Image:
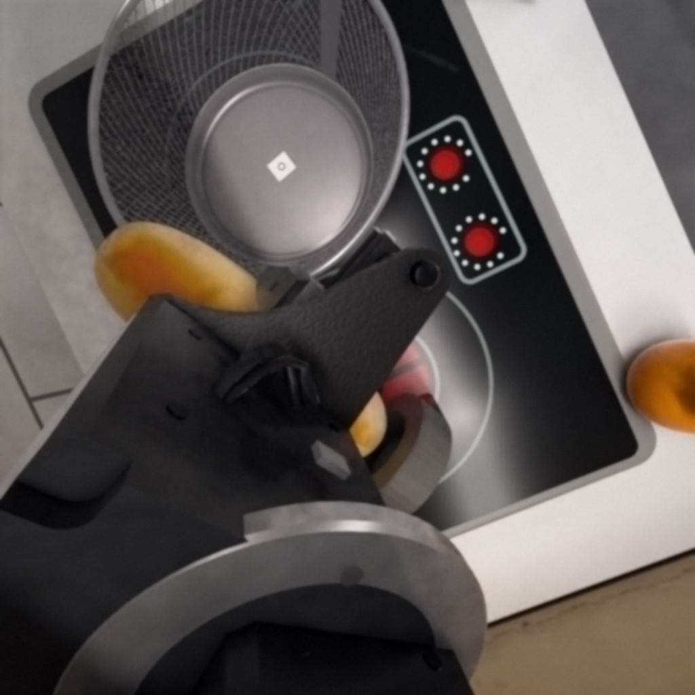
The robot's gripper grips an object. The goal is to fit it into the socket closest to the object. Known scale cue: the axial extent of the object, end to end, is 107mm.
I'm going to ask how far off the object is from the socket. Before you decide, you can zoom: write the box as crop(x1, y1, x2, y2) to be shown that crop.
crop(200, 260, 560, 620)
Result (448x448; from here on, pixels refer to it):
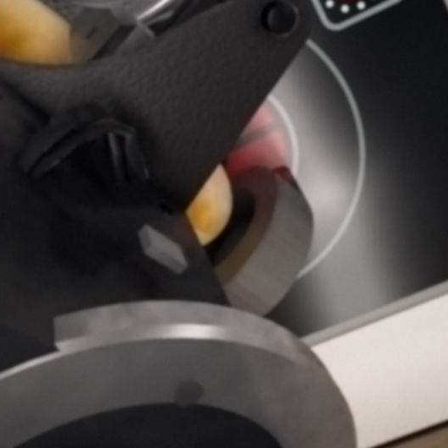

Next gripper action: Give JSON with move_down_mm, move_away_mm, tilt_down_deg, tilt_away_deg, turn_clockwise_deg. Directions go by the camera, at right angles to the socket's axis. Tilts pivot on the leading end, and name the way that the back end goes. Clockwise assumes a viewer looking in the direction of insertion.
{"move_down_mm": 0.4, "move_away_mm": 0.2, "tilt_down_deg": 0, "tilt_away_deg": 1, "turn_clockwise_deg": 0}
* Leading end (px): (216, 225)
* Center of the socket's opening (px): (219, 229)
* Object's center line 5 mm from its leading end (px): (204, 216)
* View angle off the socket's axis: 63°
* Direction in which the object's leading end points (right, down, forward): [0.74, 0.61, 0.28]
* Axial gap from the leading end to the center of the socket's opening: 1.4 mm
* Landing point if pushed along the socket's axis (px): (220, 228)
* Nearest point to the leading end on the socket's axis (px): (215, 226)
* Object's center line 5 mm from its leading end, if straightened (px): (204, 215)
